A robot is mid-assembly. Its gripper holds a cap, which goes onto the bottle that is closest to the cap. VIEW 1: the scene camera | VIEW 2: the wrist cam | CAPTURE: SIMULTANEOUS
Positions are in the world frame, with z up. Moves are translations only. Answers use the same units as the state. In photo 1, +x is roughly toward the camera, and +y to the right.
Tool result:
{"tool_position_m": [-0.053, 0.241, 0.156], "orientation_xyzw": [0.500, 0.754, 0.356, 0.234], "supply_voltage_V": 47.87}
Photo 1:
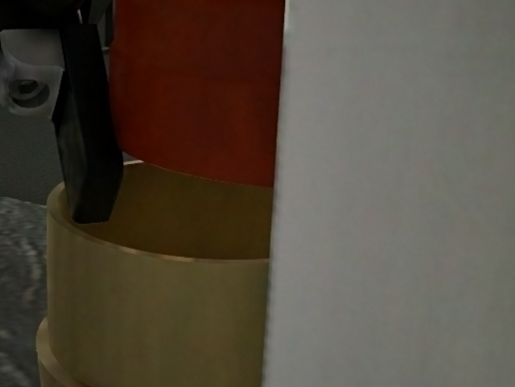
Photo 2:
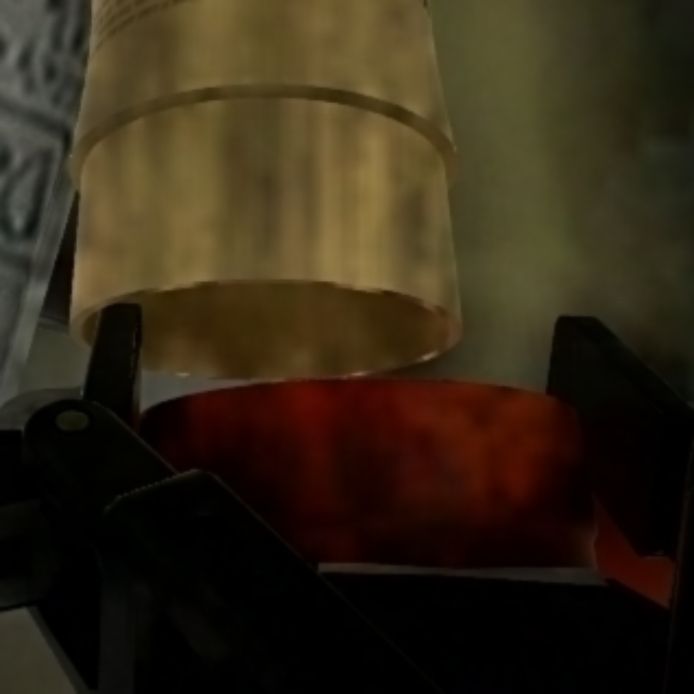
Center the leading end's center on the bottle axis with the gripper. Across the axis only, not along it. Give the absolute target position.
[-0.050, 0.226, 0.156]
